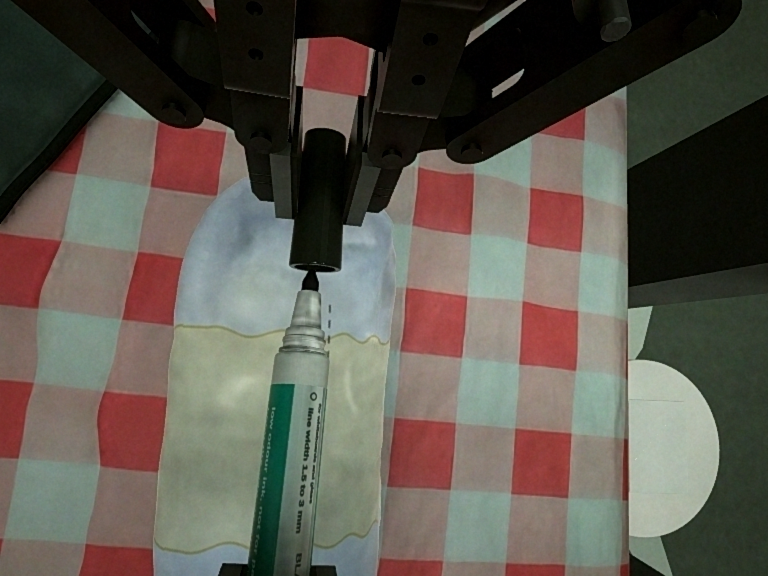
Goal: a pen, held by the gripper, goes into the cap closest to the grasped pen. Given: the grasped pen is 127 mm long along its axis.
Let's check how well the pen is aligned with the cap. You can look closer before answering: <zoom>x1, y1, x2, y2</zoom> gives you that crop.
<zoom>250, 240, 370, 360</zoom>
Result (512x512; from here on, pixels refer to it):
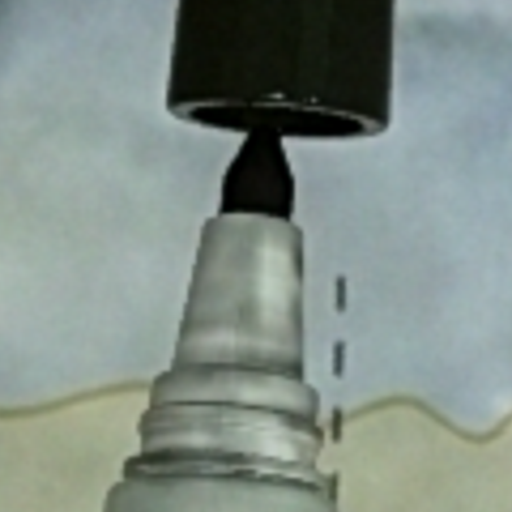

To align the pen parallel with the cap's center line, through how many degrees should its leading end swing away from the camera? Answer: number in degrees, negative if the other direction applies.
-11

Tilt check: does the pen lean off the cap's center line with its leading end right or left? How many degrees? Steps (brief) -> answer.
Leading end at x=265, y=127
20 mm back along its center line: x=235, y=400
If it were straight, that would be at x=242, y=407
The difference has a component of 7.7 px left
At about 14.58 px/mm, that's 7.7 / 14.58 = 0.5 mm
Its back end leans asin(0.5 / 20) = 1° that way, so its leading end points right
=> 1 degree right

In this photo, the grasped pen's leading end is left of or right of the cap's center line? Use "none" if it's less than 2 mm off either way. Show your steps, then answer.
Leading end at x=265, y=127, cap at x=278, y=121
Gap along the axis ≈ 1.1 mm
Pushed straight in, it lands at x=266, y=112
Its miss has a component of 12.6 px left
Scale that way ≈ 13.94 px/mm
Offset = 12.6 / 13.94 = 0.9 mm
=> none

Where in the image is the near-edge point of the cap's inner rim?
x=279, y=106

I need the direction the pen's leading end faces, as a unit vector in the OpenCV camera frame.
[0.05, -0.95, 0.32]
